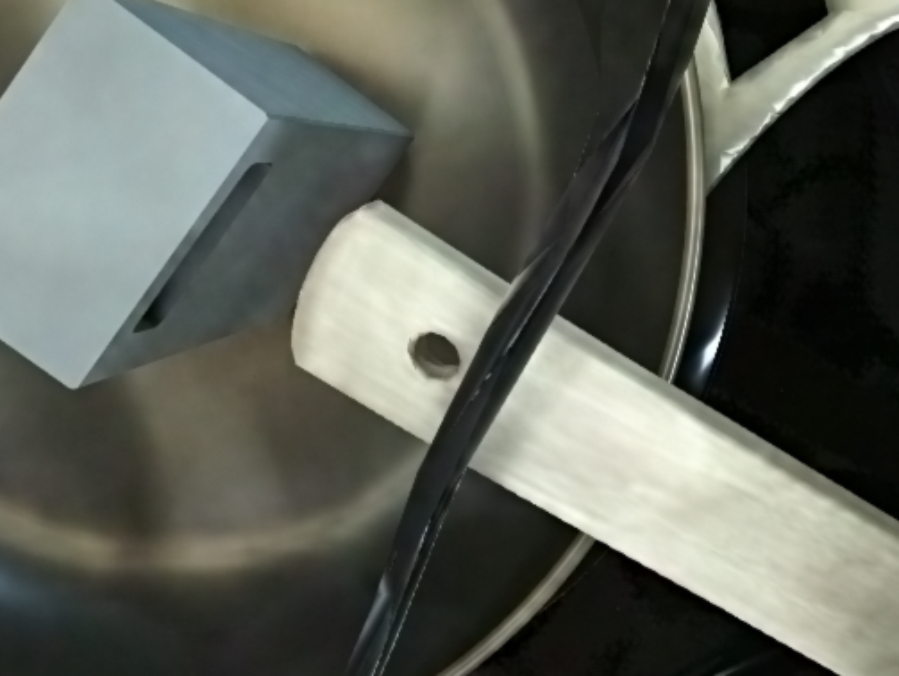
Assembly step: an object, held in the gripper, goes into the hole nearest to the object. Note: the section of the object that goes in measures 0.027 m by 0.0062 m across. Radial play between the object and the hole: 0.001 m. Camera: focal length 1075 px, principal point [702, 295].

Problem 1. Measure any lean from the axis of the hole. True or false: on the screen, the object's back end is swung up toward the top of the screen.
True
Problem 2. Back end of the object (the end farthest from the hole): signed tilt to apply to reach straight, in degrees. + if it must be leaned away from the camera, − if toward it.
5°
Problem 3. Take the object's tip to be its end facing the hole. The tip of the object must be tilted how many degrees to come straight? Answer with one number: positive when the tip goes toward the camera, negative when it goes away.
+5°
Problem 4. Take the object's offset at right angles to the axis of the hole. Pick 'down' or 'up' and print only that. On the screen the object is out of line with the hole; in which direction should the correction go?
down
